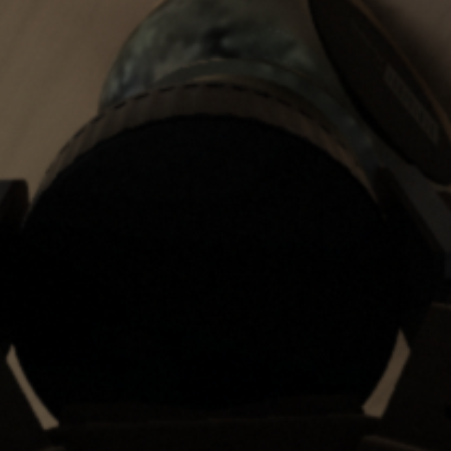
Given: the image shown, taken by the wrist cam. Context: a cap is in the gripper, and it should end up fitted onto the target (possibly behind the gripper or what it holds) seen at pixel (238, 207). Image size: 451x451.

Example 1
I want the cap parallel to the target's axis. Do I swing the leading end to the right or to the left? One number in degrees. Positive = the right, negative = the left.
20
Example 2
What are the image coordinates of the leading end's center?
[203, 251]
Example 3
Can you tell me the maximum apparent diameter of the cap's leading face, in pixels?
352
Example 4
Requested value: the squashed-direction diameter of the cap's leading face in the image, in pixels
327
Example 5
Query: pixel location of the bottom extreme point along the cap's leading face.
[203, 409]
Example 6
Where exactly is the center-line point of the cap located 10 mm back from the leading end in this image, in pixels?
[205, 277]
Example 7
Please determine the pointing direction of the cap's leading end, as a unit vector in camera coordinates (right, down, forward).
[-0.02, -0.18, 0.98]
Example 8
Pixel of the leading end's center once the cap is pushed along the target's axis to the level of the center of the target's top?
[237, 206]
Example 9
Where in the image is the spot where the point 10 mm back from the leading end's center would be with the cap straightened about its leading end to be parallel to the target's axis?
[185, 275]
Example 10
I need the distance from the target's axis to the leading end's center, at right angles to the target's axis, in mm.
0
